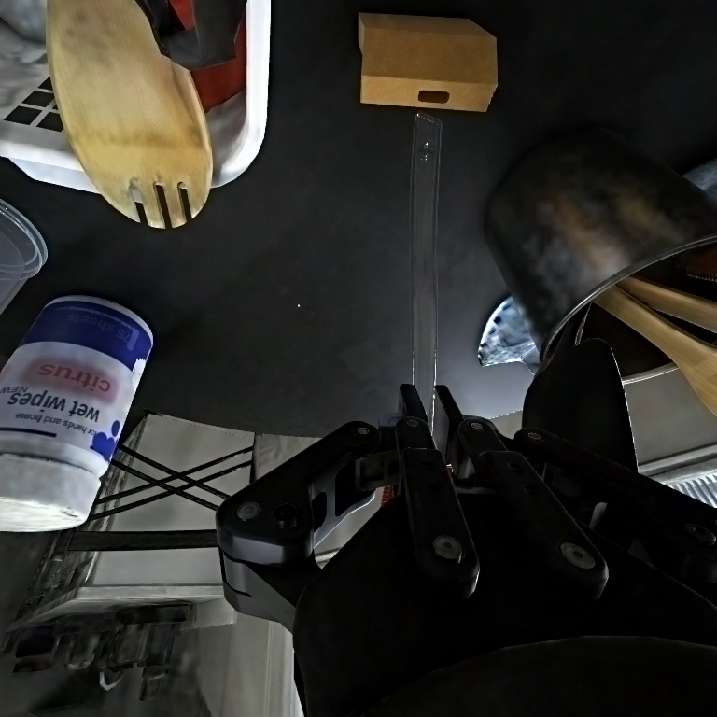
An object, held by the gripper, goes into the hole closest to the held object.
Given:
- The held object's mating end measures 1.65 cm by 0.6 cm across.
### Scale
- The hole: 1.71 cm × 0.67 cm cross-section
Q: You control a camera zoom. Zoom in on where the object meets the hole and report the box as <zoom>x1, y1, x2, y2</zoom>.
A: <zoom>360, 50, 520, 210</zoom>
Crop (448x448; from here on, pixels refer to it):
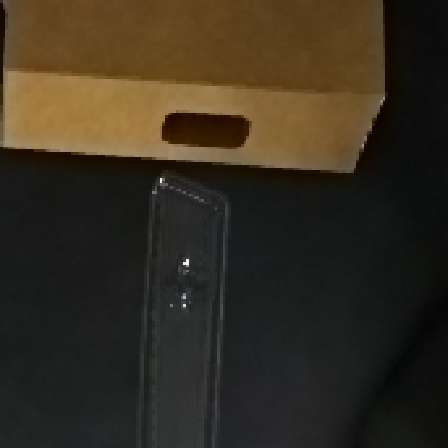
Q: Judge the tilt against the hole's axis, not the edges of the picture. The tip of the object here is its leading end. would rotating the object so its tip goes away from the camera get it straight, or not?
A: yes
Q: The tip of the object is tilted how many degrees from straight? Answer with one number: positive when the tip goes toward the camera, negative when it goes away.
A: +5°
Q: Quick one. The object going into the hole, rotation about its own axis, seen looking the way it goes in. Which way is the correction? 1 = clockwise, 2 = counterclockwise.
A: 2
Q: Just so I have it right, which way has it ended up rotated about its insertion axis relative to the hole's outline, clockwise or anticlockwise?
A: Clockwise
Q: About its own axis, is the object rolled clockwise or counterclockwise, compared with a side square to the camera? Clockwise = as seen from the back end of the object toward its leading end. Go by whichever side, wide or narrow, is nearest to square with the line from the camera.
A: clockwise
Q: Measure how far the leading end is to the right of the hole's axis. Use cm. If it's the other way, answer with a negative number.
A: -0.3
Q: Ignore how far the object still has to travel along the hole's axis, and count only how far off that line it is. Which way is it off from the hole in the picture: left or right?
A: Left
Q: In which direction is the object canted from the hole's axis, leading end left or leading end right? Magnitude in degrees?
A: 1° right
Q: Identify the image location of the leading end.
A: (191, 188)
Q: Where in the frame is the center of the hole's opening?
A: (205, 130)
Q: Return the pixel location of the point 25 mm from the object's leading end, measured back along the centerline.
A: (186, 308)
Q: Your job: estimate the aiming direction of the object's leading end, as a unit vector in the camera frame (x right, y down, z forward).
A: [0.06, -0.99, 0.12]
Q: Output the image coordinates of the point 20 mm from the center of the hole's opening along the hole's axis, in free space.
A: (204, 217)
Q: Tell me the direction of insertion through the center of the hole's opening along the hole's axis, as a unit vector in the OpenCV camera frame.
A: [0.06, -0.98, 0.21]
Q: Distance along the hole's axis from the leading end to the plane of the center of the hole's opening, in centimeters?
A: 1.3 cm
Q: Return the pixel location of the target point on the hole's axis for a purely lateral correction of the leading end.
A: (204, 185)
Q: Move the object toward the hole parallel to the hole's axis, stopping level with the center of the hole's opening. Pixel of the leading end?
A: (192, 133)
